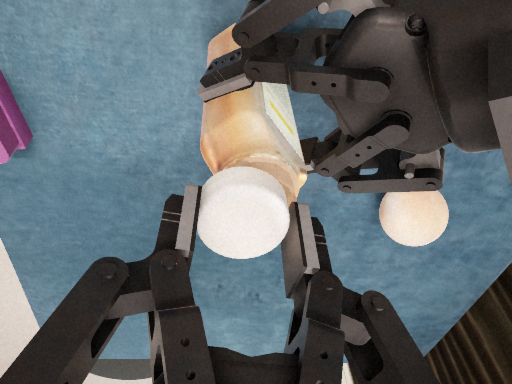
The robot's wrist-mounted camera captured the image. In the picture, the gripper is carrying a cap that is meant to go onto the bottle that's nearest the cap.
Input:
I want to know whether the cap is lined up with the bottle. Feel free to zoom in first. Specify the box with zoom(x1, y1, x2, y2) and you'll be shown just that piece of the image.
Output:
zoom(130, 100, 350, 320)
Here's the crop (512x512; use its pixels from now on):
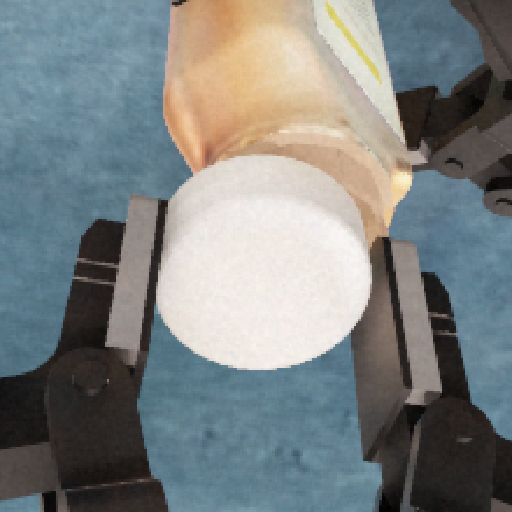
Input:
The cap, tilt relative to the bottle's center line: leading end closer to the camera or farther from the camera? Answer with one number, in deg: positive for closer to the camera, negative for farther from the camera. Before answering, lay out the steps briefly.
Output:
If it were straight, the cap would be seen about 44° from end-on
It's seen about 36° from end-on
Its tail end leans 44 - 36 = 8° closer to the camera, so its leading end points farther from the camera
=> -8
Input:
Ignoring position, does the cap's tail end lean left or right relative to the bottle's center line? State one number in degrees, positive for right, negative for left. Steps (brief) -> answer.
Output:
Leading end at [261, 242]
10 mm back along its center line: [263, 273]
If it were straight, that would be at [262, 279]
The difference has a component of 1.2 px right
At about 5.3 px/mm, that's 1.2 / 5.3 = 0.2 mm
Its tail end leans asin(0.2 / 10) = 1° that way, so its leading end points left
=> 1
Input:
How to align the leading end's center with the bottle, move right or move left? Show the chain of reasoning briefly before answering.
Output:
Leading end at [261, 242], bottle at [301, 241]
Gap along the axis ≈ 4.9 mm
Pushed straight on, it lands at [260, 225]
Its miss has a component of 40.3 px left
Scale that way ≈ 4.92 px/mm
Offset = 40.3 / 4.92 = 8.2 mm
=> Right
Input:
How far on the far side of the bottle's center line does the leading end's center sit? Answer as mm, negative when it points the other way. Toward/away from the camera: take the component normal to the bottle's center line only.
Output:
-5.3
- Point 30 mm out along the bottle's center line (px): [311, 357]
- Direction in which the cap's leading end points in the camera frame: [-0.07, -0.56, 0.82]
